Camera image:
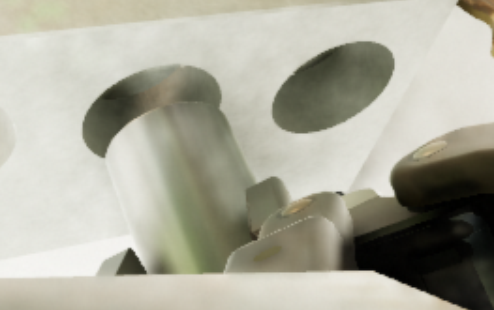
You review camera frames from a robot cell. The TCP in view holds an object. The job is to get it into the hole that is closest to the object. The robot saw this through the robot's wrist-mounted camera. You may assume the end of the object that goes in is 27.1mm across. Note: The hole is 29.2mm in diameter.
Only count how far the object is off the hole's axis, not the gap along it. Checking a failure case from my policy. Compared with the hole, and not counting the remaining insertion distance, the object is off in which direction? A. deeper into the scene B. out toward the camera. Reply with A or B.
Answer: A

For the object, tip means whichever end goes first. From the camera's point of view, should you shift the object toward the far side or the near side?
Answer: The near side

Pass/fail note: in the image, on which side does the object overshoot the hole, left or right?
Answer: Right

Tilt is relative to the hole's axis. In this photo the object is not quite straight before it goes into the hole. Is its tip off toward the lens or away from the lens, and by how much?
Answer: Toward the lens, 2°
